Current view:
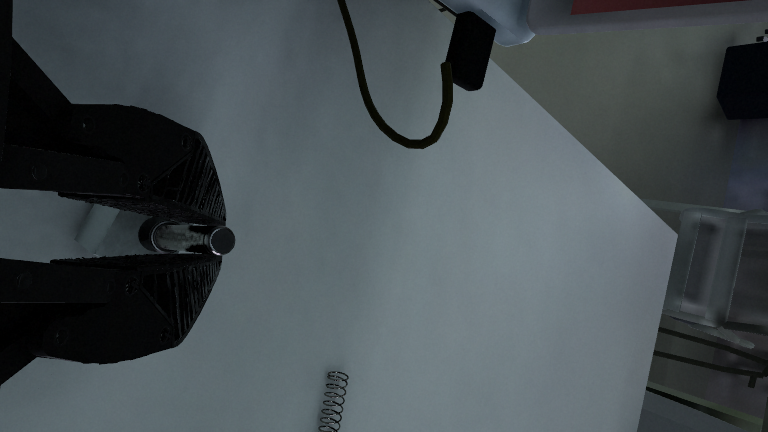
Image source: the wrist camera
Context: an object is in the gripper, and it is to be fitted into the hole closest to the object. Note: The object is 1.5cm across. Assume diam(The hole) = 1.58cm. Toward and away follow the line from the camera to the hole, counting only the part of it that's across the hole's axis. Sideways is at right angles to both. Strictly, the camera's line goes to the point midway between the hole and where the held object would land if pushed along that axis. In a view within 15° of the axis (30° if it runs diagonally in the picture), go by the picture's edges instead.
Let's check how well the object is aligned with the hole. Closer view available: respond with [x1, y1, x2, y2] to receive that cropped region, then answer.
[80, 190, 210, 320]
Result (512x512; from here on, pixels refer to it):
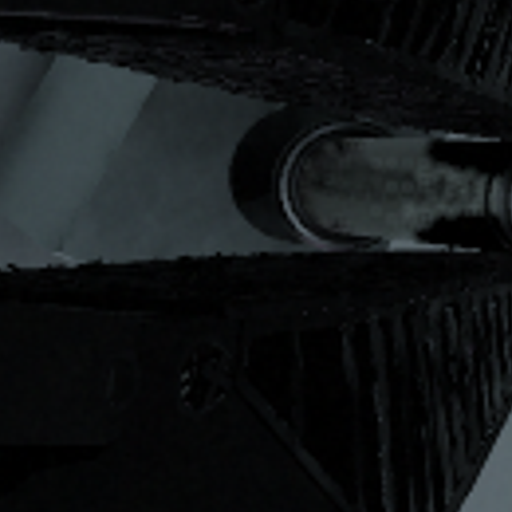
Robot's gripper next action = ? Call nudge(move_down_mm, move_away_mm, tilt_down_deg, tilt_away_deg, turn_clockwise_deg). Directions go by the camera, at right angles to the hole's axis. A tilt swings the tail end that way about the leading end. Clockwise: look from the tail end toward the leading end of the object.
nudge(0.3, -3.5, 6, 2, 0)
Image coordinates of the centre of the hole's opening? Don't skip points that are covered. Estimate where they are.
(306, 173)
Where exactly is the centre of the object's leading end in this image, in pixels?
(341, 185)
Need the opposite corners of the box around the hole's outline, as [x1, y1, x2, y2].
[229, 104, 378, 242]
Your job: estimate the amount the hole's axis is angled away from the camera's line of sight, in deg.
18.0 degrees
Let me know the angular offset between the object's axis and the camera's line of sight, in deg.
18.4 degrees
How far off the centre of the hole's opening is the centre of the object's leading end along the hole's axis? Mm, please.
1.8 mm
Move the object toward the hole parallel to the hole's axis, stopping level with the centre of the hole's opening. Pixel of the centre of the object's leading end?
(336, 183)
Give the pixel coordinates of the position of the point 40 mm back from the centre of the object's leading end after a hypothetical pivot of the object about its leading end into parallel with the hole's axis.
(474, 240)
